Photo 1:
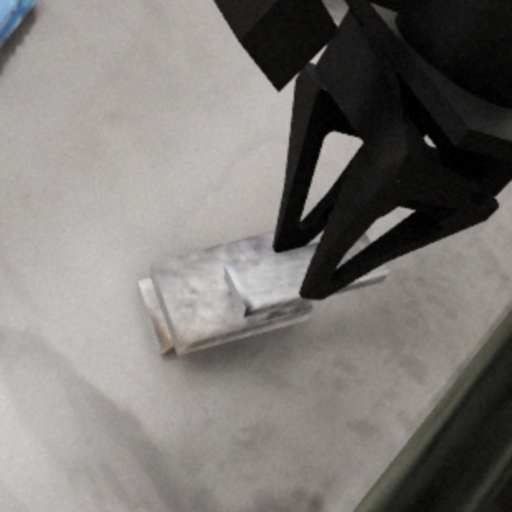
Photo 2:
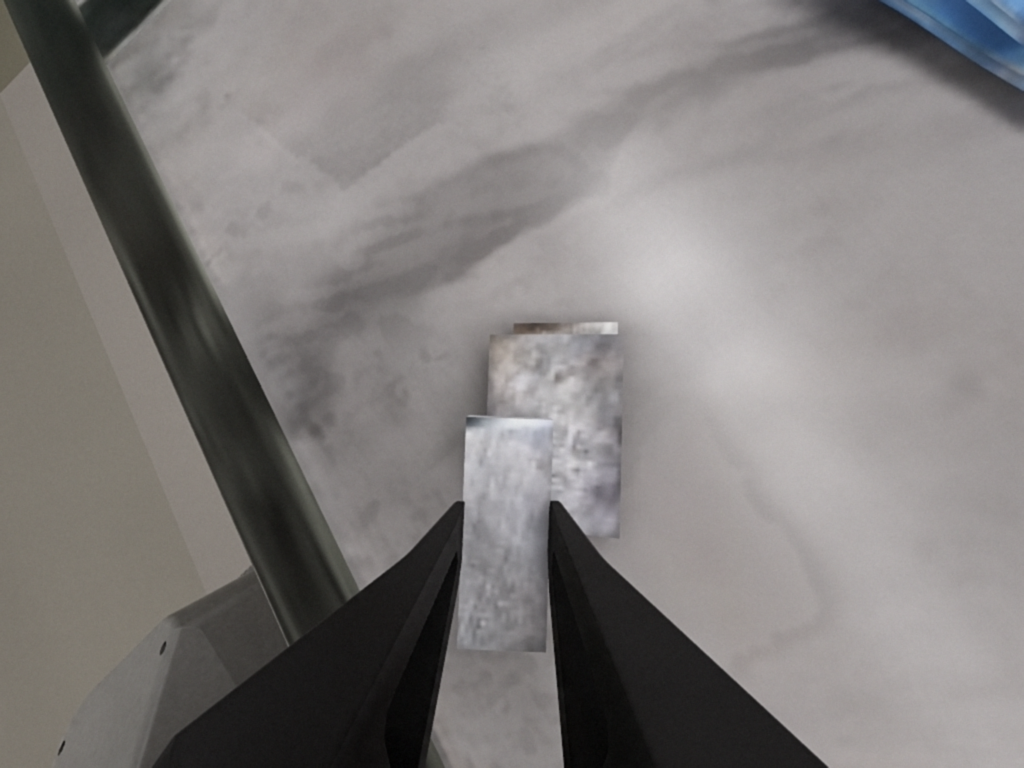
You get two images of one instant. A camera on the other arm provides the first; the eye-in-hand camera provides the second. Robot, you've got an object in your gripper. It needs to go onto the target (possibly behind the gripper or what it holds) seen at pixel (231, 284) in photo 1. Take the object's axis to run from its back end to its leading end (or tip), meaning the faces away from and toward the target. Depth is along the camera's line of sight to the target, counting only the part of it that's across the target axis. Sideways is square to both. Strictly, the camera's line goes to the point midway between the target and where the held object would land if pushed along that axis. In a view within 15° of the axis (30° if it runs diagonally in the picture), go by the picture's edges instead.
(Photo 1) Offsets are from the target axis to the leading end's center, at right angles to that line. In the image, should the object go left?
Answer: Yes
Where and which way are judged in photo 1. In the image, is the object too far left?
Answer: No
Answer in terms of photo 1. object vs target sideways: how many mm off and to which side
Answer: 33.3 mm, right
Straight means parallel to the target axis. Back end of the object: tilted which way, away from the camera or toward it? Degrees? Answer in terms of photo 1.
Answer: Away from the camera, 8°
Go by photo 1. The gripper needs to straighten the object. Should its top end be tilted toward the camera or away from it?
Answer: toward
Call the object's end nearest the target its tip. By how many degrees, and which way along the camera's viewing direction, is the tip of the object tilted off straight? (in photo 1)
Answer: 8° toward the camera
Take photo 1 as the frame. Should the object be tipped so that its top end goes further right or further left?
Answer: right
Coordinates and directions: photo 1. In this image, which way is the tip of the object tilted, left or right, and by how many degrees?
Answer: Right, 6 degrees
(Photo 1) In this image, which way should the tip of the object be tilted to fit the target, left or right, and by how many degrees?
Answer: Left, 6 degrees
